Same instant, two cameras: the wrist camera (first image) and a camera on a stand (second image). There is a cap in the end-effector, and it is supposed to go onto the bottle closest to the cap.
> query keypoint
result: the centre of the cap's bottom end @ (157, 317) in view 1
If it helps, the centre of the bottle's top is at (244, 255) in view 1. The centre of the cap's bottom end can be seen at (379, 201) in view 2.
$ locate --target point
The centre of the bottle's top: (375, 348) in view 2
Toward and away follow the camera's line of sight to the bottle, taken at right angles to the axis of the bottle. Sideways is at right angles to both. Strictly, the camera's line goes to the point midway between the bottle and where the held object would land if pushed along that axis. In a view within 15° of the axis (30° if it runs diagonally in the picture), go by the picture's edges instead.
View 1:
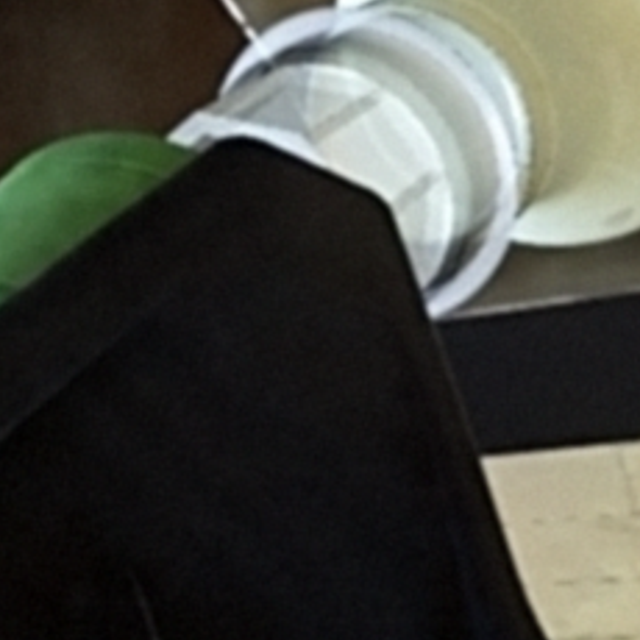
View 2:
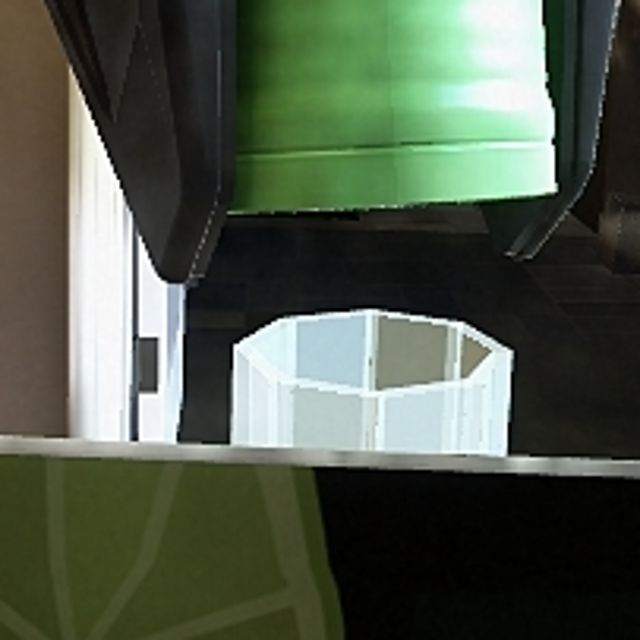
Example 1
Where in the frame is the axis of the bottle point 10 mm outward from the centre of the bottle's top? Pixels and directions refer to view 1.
(166, 312)
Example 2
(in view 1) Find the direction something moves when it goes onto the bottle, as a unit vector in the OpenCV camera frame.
[0.52, -0.39, 0.76]
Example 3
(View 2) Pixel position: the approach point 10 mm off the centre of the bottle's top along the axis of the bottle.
(380, 217)
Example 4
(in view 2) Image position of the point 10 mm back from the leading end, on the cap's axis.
(372, 64)
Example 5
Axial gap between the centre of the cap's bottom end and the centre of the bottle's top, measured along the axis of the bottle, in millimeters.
11.2 mm
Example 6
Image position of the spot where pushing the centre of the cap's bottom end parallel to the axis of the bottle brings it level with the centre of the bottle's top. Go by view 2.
(373, 349)
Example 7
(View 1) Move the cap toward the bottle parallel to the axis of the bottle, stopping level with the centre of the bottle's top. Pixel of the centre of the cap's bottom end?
(245, 252)
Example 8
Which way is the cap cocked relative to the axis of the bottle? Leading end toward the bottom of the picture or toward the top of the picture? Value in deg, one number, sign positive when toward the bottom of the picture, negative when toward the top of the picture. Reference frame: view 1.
-11
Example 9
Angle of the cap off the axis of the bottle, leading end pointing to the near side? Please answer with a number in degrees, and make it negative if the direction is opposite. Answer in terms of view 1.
-1
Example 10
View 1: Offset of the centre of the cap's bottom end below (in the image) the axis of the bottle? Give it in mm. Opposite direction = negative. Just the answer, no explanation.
-0.2
